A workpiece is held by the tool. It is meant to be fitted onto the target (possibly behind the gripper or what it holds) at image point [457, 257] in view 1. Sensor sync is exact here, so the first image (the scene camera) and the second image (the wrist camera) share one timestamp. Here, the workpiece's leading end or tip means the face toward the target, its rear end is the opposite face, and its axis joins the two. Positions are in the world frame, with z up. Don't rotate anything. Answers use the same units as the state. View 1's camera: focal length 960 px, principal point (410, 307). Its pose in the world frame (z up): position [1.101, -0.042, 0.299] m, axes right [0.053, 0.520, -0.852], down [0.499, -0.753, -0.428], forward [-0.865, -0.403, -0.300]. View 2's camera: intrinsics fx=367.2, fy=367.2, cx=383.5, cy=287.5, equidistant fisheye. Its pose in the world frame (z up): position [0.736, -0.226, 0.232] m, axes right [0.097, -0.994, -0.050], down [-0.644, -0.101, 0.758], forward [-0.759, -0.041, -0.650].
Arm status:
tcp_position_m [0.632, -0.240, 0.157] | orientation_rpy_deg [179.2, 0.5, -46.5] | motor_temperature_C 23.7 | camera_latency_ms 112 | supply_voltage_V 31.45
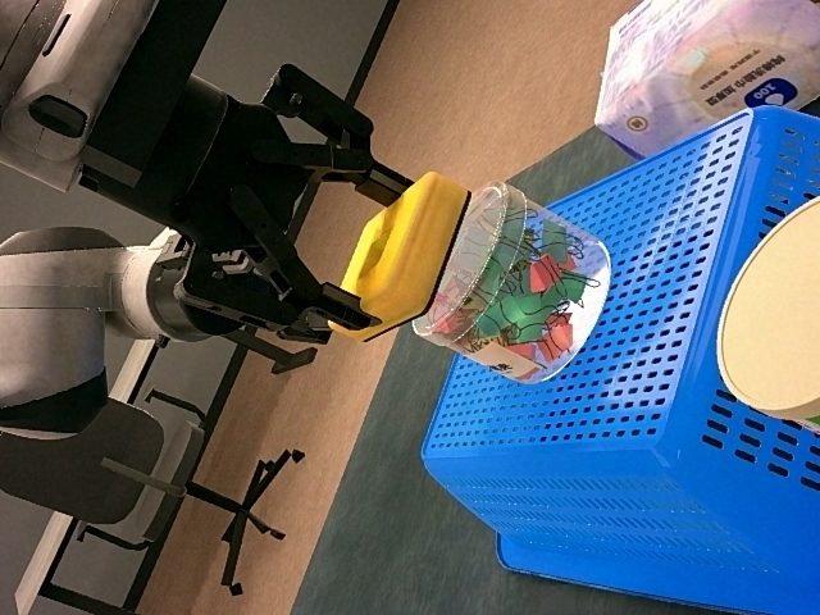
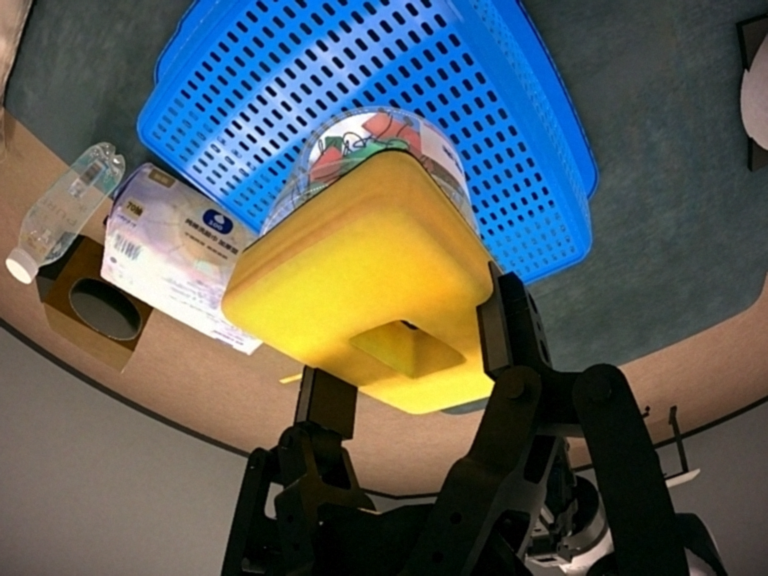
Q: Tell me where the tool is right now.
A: [0.632, -0.240, 0.157]
